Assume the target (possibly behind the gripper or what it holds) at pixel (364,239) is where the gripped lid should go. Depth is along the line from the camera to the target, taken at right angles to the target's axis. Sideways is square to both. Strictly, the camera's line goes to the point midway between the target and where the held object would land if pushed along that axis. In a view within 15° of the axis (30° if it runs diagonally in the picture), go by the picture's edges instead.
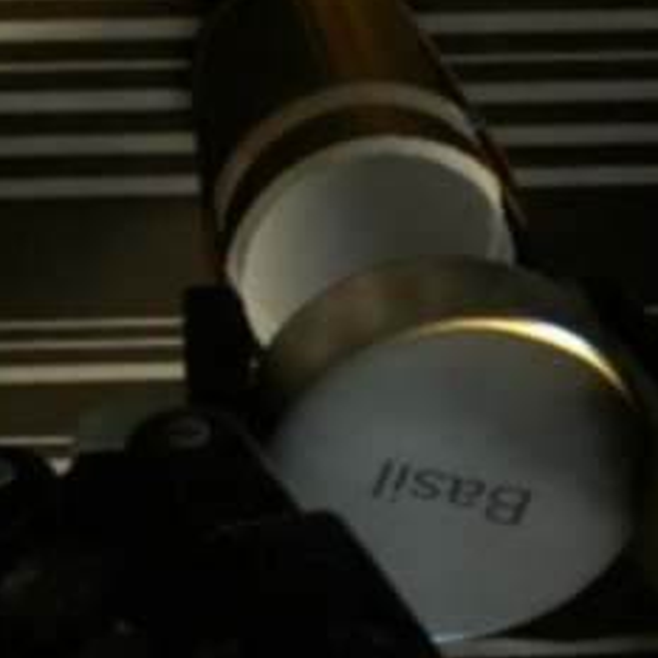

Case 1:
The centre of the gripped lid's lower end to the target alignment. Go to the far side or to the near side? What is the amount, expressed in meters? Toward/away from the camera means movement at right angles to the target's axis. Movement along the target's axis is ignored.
0.0078 m to the near side
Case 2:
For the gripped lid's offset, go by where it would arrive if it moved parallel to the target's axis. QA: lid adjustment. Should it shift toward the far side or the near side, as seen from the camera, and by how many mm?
Near side, 7.8 mm
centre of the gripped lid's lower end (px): (427, 419)
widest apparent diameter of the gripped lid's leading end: 381 px
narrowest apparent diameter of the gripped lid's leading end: 306 px
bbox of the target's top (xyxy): [209, 91, 517, 372]
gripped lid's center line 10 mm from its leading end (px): (444, 471)
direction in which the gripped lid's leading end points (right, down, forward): [-0.03, -0.46, 0.89]
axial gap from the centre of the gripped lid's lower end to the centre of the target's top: 0.0334 m
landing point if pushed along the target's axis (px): (380, 286)
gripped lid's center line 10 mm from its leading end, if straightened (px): (445, 470)
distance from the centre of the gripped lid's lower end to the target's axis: 0.0078 m
